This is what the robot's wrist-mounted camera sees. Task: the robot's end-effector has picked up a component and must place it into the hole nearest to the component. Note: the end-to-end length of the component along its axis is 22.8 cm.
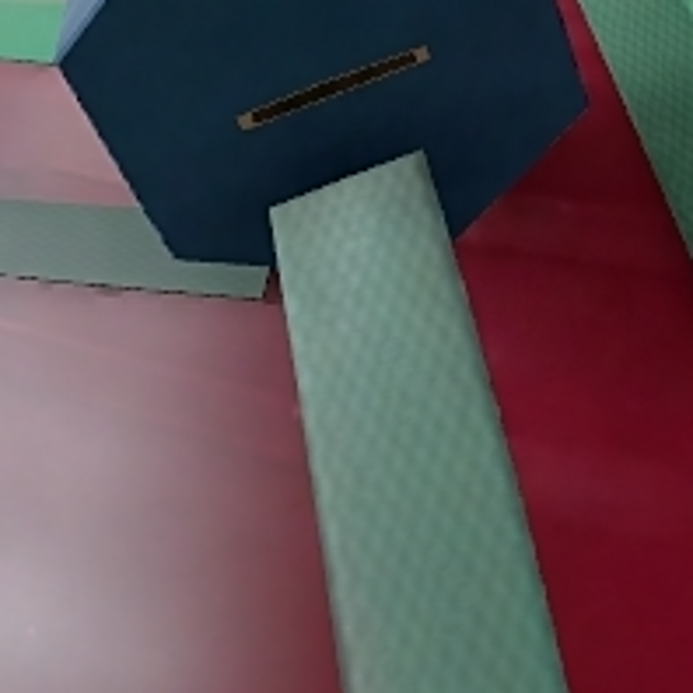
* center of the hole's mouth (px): (332, 87)
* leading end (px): (346, 177)
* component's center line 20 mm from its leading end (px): (374, 349)
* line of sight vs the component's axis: 48°
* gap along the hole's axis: 5.8 mm
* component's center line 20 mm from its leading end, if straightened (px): (370, 317)
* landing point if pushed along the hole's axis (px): (340, 143)
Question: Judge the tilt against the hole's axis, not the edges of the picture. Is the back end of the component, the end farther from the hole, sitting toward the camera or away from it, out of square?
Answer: Away from it
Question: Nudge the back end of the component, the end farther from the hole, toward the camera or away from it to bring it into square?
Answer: Toward the camera
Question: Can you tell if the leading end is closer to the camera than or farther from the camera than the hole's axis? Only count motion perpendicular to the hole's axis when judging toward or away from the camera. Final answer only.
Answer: farther
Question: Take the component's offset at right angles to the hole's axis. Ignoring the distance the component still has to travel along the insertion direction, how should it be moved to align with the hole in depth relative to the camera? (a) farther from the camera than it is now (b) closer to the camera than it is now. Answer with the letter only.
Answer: b
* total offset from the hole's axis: 6.7 mm
